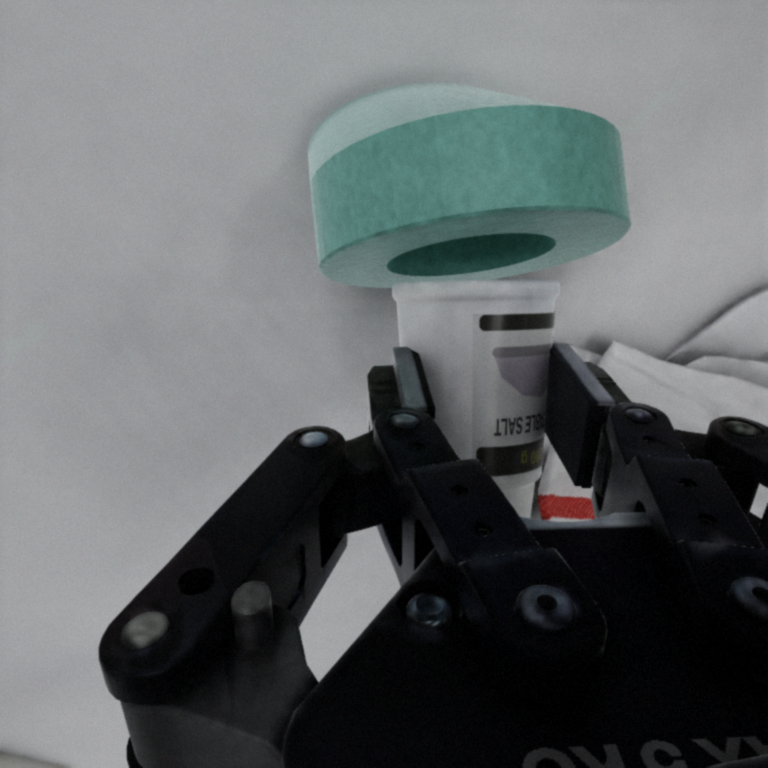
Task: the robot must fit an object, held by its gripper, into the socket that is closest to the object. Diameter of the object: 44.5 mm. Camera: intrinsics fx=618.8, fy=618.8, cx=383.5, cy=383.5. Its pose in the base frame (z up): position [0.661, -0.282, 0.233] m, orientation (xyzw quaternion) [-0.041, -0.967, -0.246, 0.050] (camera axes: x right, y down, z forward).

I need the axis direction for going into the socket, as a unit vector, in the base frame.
[0.00, -0.86, -0.50]
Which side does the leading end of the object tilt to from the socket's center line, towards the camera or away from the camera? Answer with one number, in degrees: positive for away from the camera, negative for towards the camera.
-9
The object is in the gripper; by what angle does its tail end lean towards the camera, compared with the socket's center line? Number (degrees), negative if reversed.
-9
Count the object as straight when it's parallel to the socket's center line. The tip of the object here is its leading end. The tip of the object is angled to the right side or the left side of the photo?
It is angled to the right side.
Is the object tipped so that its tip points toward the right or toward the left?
Its tip points toward the right.
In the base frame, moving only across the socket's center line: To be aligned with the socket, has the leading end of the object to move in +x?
yes
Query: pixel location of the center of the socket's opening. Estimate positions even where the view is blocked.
[469, 257]
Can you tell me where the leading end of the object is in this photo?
[474, 280]
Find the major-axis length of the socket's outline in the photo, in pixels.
171 px
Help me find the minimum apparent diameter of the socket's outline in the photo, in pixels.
36 px
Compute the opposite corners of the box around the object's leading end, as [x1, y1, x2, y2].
[392, 279, 559, 282]
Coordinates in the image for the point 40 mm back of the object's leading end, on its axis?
[472, 426]
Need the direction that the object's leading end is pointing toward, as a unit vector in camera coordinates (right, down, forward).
[-0.01, -0.99, -0.15]
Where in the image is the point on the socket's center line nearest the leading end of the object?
[472, 280]
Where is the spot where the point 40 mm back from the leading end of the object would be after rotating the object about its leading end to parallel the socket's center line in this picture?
[490, 429]
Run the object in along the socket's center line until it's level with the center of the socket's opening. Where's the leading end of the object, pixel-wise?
[472, 257]
